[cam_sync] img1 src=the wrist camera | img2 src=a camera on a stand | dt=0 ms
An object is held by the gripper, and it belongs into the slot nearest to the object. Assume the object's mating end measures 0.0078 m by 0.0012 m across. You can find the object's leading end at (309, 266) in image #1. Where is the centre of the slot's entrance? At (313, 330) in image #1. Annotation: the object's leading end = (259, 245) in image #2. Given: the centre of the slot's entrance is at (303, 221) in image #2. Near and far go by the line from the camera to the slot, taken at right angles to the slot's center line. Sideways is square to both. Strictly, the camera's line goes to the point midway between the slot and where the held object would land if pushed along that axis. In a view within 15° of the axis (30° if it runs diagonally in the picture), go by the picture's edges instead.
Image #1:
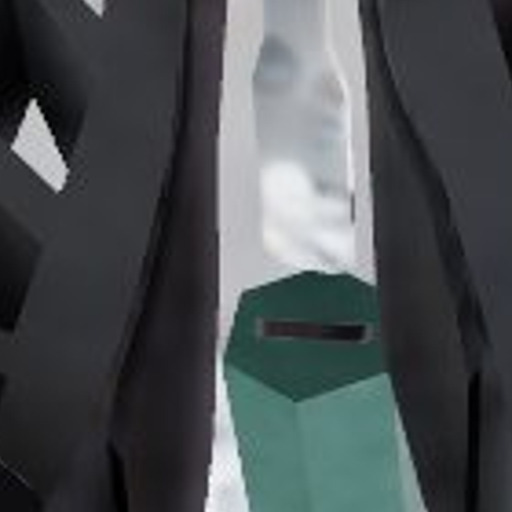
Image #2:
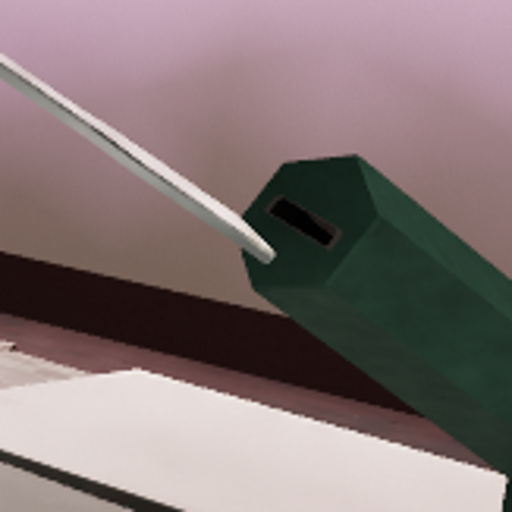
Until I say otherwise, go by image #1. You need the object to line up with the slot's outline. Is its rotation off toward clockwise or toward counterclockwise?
It's off toward clockwise.

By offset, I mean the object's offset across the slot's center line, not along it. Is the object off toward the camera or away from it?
away

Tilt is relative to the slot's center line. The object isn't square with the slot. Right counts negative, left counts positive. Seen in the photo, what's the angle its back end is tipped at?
-3°

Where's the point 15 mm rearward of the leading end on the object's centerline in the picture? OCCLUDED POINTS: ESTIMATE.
(301, 128)

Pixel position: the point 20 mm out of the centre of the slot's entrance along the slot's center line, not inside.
(287, 151)

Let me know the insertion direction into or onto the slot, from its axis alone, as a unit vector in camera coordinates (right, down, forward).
[0.03, 0.68, 0.73]

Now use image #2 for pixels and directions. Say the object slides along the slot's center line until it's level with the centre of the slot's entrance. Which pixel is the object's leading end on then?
(279, 260)

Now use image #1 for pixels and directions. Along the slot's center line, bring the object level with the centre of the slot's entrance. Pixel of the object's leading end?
(313, 292)
